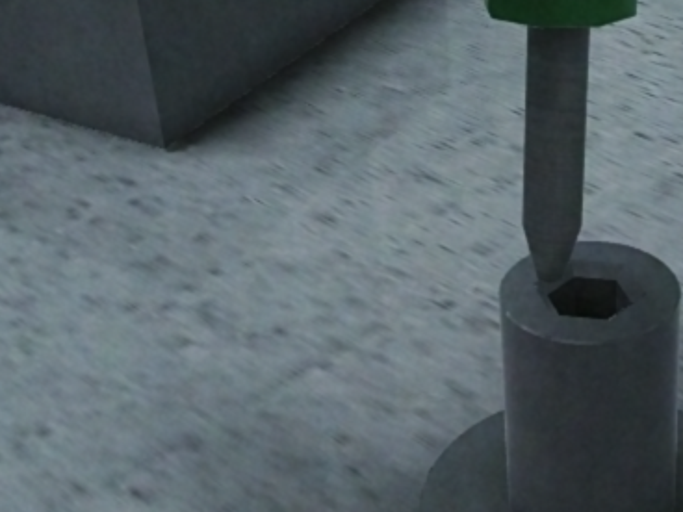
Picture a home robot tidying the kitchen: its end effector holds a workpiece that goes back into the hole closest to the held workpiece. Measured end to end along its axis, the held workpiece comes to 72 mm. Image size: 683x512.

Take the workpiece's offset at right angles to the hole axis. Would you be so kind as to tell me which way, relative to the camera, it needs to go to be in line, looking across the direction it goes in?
Away from the camera

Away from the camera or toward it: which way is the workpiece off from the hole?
toward

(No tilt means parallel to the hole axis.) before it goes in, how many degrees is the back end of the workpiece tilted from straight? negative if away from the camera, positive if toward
-12°

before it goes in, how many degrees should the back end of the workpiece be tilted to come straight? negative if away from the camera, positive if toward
+12°

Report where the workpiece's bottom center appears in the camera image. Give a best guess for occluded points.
x=550, y=279

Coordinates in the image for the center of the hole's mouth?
x=589, y=289

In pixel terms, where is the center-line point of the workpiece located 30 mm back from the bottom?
x=558, y=29

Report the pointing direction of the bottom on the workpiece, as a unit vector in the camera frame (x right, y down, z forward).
[0.00, 0.92, 0.39]

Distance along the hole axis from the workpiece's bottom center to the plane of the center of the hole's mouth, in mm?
3 mm

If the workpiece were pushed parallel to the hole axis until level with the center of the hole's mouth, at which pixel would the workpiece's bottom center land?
x=550, y=303

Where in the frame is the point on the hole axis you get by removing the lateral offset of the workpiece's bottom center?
x=588, y=265
